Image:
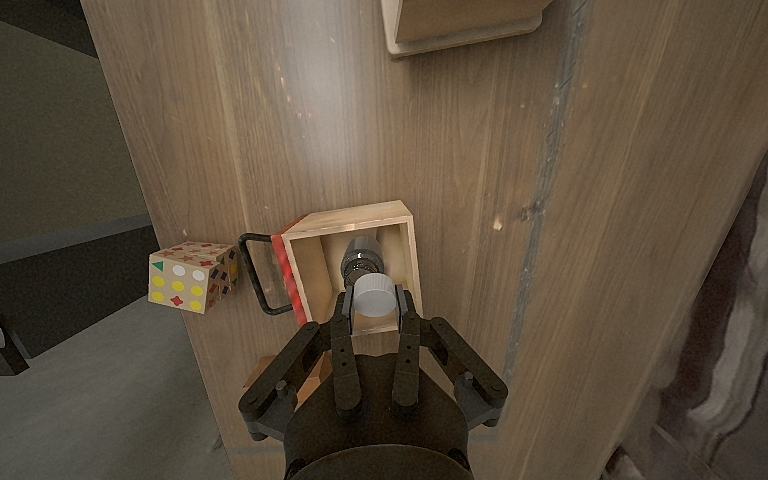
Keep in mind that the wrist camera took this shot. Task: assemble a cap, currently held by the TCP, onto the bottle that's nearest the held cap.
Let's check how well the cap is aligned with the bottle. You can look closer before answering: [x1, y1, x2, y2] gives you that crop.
[340, 240, 440, 340]
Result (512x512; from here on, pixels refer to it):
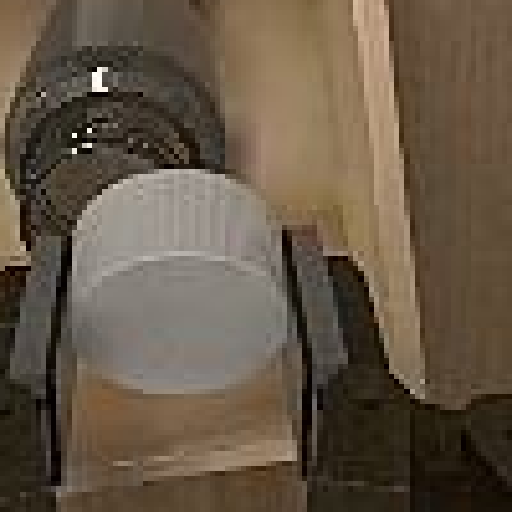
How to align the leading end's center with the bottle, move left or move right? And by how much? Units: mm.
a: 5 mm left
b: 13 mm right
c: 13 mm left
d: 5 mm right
c
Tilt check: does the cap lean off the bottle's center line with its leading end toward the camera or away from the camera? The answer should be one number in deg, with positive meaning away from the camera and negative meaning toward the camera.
-19
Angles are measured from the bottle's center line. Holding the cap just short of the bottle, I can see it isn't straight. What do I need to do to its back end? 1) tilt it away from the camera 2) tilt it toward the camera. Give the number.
2
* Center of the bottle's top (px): (107, 222)
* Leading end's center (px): (177, 242)
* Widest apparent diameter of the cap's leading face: 208 px
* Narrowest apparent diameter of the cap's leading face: 140 px
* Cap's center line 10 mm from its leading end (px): (178, 288)
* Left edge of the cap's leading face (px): (72, 241)
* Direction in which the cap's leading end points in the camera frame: [-0.05, -0.60, 0.80]
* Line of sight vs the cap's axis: 49 degrees
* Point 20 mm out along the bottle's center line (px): (101, 282)
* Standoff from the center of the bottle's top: 7 mm
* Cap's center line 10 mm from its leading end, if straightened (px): (177, 273)
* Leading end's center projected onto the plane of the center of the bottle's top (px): (177, 222)
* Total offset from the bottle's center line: 13 mm
